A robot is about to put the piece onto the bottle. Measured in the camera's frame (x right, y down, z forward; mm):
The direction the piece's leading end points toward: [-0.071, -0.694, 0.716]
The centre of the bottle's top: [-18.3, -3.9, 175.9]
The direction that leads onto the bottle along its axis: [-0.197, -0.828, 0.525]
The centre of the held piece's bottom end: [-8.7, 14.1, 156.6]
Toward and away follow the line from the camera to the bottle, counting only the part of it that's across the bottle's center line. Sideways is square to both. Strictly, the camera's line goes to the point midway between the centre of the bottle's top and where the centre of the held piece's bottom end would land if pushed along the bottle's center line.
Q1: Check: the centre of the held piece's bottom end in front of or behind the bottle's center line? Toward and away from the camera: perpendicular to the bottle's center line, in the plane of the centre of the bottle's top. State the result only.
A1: in front
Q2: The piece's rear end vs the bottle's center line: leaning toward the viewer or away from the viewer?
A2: toward
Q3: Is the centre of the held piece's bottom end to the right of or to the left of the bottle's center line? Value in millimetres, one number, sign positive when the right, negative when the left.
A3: 4.6
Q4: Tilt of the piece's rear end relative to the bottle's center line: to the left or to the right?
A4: left
